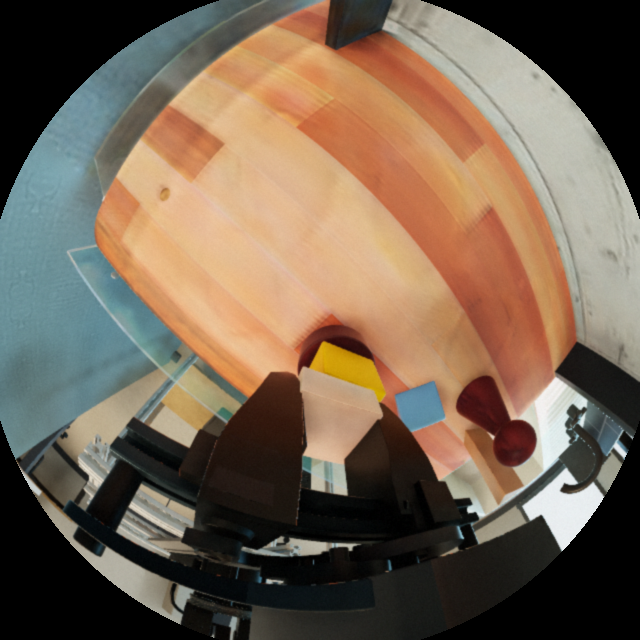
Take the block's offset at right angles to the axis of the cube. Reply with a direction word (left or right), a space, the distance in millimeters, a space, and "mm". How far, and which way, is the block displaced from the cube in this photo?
left 7 mm

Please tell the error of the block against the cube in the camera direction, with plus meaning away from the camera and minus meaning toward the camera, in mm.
-6 mm

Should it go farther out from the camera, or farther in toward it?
Farther out from the camera, 6 mm.

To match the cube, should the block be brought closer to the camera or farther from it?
Farther
